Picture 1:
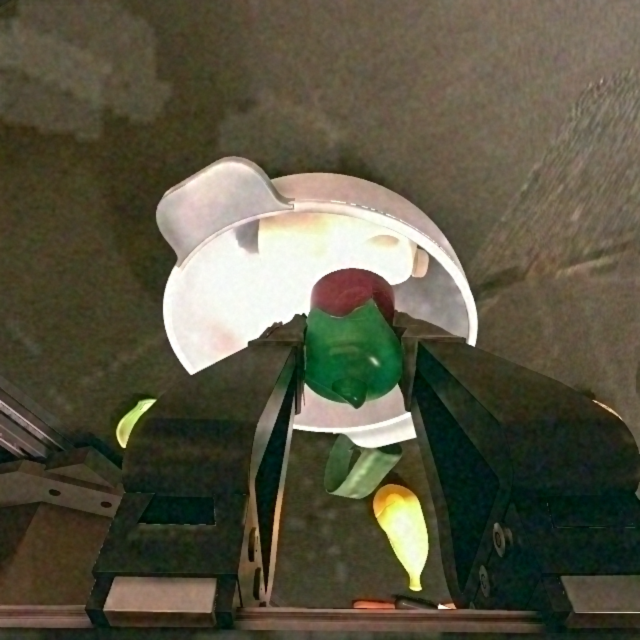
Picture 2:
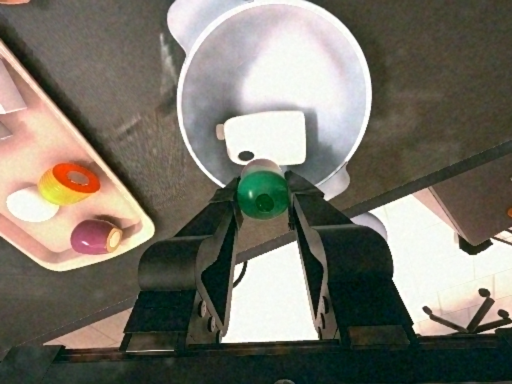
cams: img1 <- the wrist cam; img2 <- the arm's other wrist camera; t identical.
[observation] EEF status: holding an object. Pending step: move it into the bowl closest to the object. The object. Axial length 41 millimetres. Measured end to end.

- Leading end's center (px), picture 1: (352, 297)
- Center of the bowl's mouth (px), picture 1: (317, 342)
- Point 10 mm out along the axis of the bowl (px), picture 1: (315, 361)
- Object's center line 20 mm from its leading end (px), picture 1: (351, 345)
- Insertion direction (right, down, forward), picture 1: [0.06, -0.68, 0.73]
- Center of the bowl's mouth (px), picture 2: (274, 119)
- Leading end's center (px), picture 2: (261, 177)
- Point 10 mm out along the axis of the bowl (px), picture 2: (276, 123)
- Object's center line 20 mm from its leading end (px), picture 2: (262, 190)
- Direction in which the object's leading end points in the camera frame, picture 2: [-0.01, -0.43, 0.90]
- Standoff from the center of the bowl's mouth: 12.4 mm
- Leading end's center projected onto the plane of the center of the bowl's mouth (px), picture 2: (260, 169)
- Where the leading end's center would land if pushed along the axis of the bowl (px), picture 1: (352, 274)
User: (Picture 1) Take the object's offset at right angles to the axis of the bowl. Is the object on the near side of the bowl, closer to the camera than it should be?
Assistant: Yes
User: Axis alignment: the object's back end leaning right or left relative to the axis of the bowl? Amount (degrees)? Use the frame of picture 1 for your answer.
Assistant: 0.6° right
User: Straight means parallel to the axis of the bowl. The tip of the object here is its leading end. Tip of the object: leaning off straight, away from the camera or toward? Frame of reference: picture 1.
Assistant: Toward
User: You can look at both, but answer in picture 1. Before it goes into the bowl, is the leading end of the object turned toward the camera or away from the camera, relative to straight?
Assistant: toward
